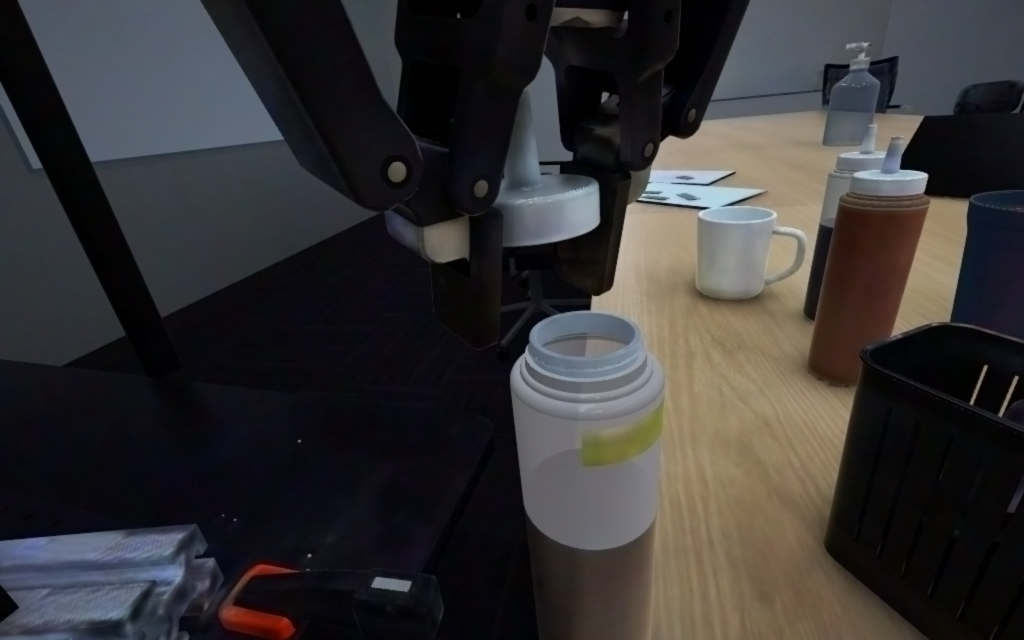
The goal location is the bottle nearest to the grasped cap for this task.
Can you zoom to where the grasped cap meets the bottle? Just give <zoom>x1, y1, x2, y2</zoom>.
<zoom>240, 50, 660, 470</zoom>
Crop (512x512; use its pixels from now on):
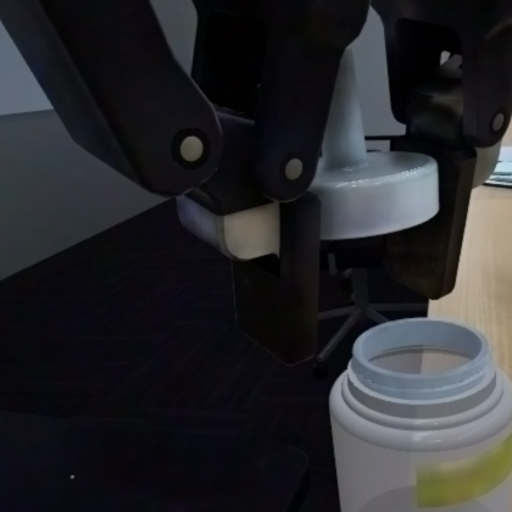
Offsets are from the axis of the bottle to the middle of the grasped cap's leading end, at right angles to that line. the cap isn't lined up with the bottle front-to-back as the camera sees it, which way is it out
forward, toward the camera
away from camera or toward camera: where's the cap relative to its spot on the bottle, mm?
toward camera, 1.7 mm
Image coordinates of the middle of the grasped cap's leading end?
[349, 214]
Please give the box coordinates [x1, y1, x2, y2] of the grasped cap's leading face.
[261, 194, 439, 240]
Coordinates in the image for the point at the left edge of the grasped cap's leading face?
[262, 221]
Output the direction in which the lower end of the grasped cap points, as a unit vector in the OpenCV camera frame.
[0.10, 0.90, 0.42]
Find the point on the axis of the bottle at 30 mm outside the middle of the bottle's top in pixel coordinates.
[416, 227]
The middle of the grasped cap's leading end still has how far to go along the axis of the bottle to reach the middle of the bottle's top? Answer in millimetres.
34.4 mm
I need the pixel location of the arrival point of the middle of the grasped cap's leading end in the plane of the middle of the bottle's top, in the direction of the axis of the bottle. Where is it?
[360, 350]
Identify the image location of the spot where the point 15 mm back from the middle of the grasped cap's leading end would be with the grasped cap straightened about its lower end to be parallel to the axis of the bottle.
[343, 145]
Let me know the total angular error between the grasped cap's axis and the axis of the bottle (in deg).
1°
